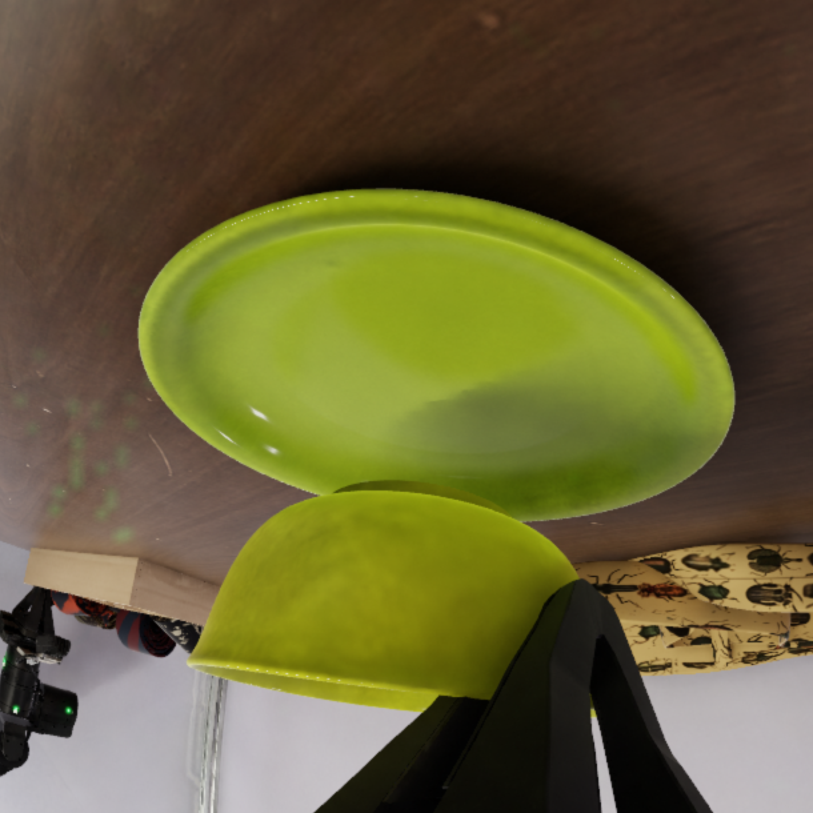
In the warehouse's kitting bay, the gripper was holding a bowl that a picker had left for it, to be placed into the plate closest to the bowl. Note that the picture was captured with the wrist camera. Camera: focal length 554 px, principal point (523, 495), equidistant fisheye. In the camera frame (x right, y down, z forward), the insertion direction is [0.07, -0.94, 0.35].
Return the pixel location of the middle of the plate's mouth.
(425, 430)
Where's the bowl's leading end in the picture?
(419, 523)
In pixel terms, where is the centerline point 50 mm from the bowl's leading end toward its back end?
(400, 700)
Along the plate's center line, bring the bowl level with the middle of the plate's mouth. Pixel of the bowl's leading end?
(427, 466)
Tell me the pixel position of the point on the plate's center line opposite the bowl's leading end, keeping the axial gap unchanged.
(415, 495)
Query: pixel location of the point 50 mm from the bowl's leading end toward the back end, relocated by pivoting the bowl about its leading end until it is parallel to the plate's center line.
(400, 700)
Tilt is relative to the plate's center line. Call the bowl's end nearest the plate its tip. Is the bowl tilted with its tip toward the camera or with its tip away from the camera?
It's tilted 5° with its tip away from the camera.
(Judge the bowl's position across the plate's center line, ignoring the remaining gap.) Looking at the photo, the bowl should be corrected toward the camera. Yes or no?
Yes
